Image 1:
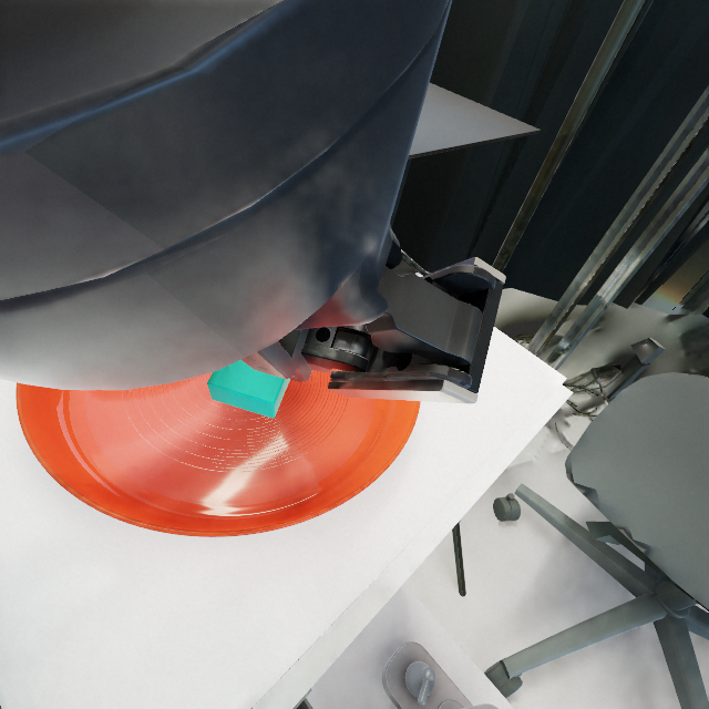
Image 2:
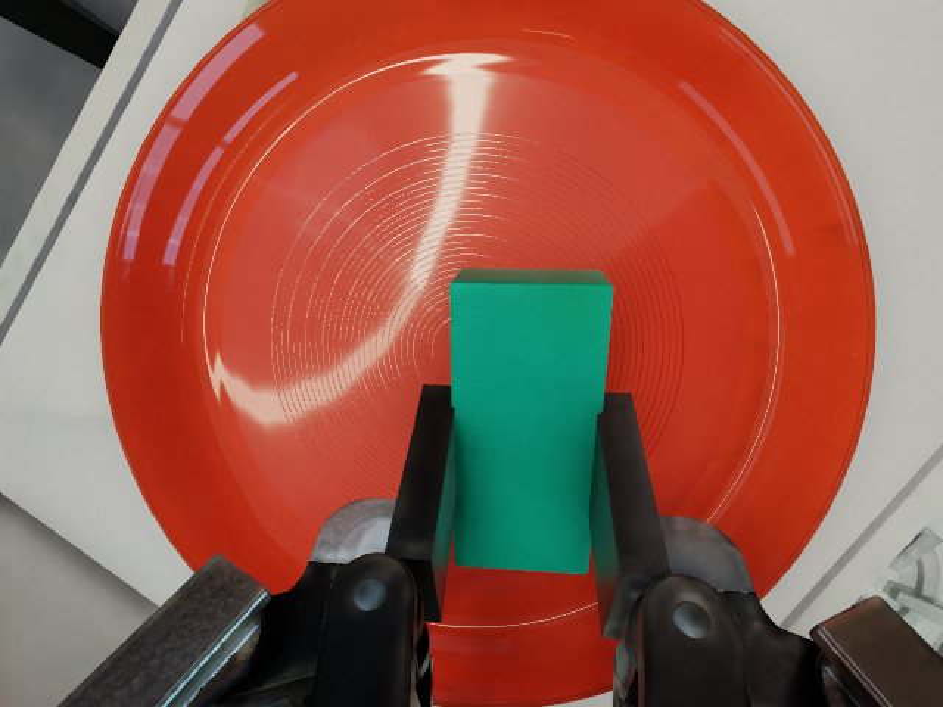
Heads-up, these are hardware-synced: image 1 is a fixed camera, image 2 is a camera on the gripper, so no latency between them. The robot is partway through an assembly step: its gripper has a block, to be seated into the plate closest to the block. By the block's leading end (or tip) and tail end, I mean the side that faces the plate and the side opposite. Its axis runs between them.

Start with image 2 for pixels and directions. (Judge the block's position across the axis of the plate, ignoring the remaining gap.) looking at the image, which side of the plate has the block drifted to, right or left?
right
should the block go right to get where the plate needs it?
no
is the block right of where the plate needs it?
yes
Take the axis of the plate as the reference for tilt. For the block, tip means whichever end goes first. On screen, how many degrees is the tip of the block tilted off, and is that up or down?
13°, up
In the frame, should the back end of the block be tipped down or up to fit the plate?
up
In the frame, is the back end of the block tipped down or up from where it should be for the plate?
down
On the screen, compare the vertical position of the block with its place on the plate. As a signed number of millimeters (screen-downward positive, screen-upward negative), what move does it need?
-9.0 mm
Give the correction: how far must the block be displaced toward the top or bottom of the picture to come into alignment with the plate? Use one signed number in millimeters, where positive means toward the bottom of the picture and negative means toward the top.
-9.0 mm
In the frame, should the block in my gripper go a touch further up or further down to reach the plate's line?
up
